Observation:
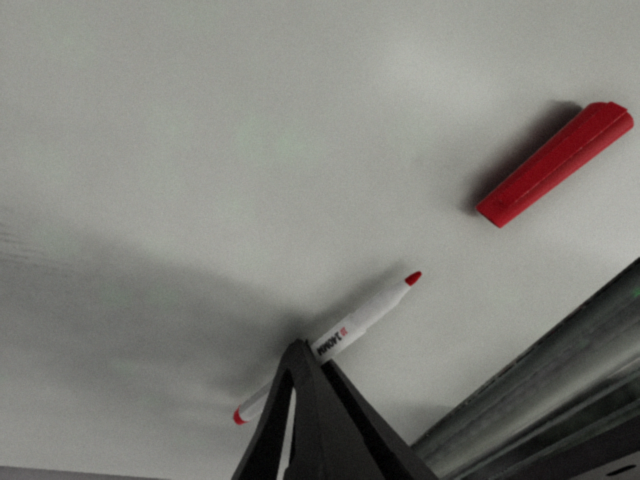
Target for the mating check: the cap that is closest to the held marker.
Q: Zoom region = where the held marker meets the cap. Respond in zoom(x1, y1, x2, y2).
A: zoom(330, 180, 500, 350)
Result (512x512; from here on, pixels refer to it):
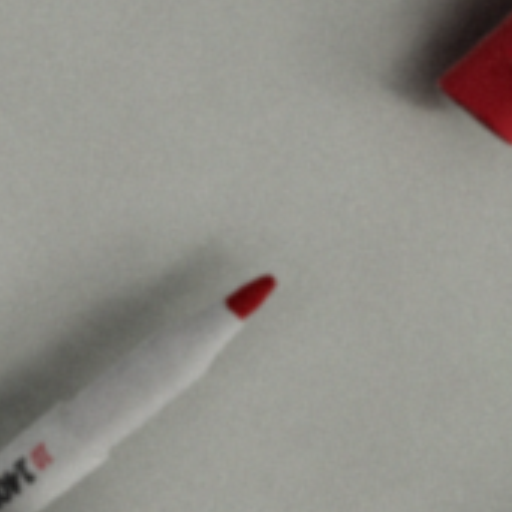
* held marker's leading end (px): (274, 277)
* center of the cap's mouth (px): (473, 114)
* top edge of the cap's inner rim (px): (439, 86)
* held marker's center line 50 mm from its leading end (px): (17, 482)
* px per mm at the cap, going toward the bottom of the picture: 9.3
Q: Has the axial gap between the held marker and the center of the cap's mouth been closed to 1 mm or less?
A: no
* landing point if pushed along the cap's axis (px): (473, 112)
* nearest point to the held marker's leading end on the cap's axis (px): (280, 274)
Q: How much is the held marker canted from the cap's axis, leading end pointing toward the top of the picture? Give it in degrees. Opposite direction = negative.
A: -1.1
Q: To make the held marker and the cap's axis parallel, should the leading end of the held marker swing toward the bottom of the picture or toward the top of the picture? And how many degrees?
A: up, 1.1°
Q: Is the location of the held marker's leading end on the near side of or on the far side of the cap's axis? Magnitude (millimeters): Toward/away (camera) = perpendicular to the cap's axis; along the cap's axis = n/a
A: Can't tell exactly from this view: somewhere between 17.0 mm to the near side and 10.0 mm to the far side. A closer look or another angle would help.
